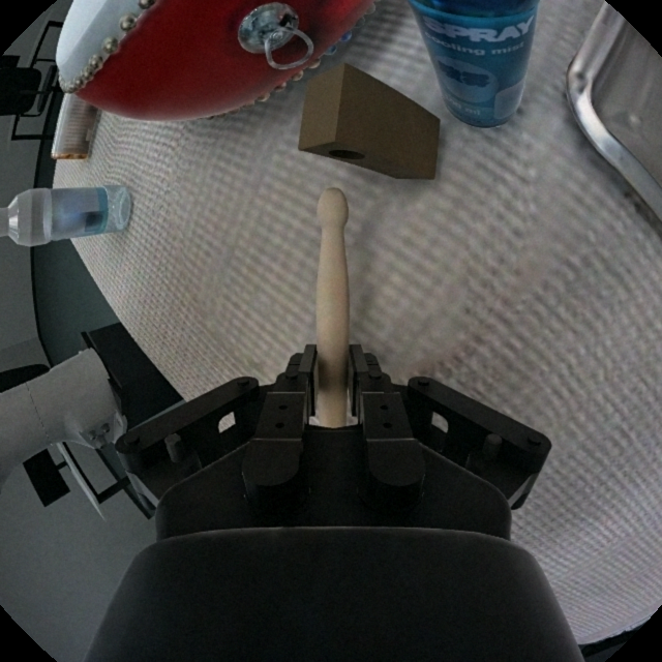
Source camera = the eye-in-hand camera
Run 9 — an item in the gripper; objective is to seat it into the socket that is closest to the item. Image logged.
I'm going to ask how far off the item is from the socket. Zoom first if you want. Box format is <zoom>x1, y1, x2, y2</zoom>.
<zoom>260, 90, 450, 280</zoom>
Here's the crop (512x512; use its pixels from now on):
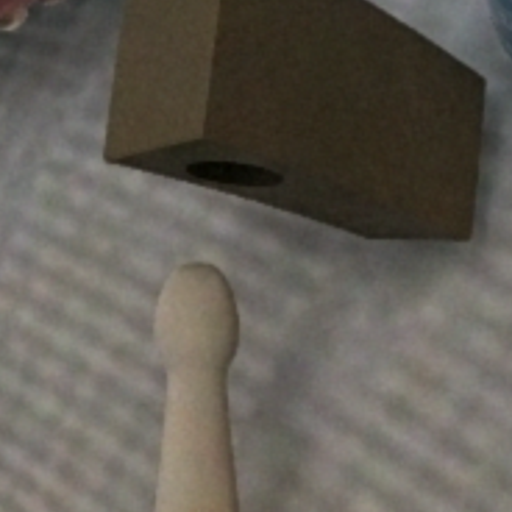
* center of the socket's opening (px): (234, 174)
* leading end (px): (197, 262)
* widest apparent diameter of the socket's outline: 99 px
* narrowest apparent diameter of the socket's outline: 22 px
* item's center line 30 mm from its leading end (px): (197, 446)
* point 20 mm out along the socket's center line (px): (219, 302)
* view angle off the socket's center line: 76°
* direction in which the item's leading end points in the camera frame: [0.00, -0.92, -0.39]
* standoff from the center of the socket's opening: 13.3 mm
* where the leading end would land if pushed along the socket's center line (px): (206, 183)
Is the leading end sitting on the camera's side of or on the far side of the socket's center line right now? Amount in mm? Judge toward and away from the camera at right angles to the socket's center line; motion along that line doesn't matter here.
far side, 8.2 mm
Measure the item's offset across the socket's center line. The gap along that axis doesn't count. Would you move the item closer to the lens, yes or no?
Yes
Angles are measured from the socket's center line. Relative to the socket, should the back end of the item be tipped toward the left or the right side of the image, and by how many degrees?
Toward the left side, 7 degrees
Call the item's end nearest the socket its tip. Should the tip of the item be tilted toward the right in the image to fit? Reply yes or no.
yes
